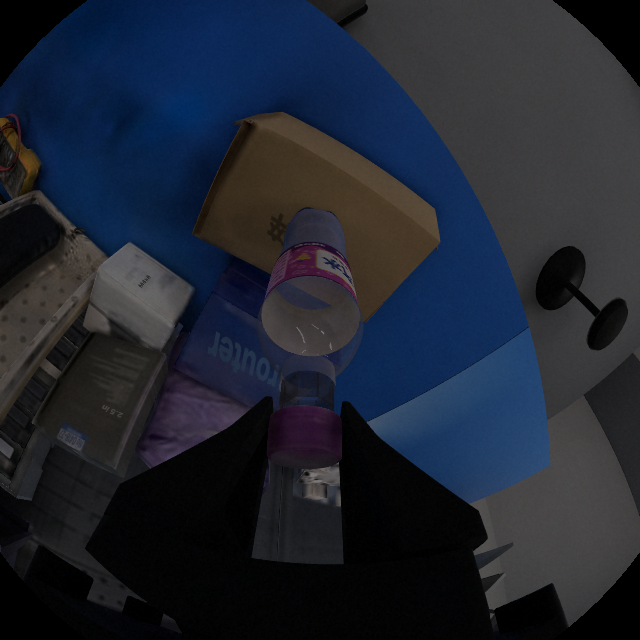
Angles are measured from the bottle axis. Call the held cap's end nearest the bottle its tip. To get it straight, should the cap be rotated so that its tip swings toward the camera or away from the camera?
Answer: Away from the camera
